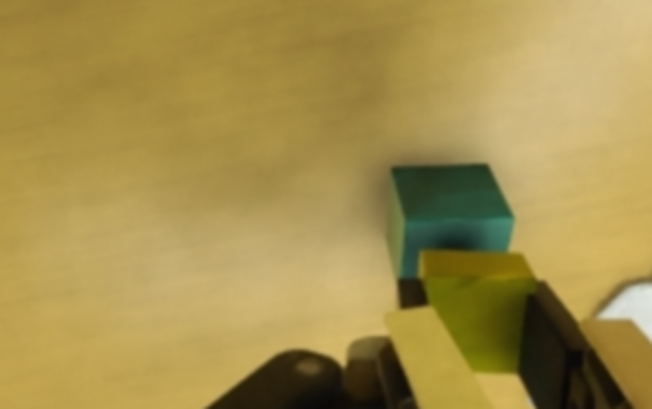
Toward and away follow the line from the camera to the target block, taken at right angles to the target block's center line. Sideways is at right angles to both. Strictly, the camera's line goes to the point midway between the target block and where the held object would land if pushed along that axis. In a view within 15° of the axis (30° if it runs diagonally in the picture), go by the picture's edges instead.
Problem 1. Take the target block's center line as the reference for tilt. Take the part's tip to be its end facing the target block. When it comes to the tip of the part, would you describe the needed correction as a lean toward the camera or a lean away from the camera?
Toward
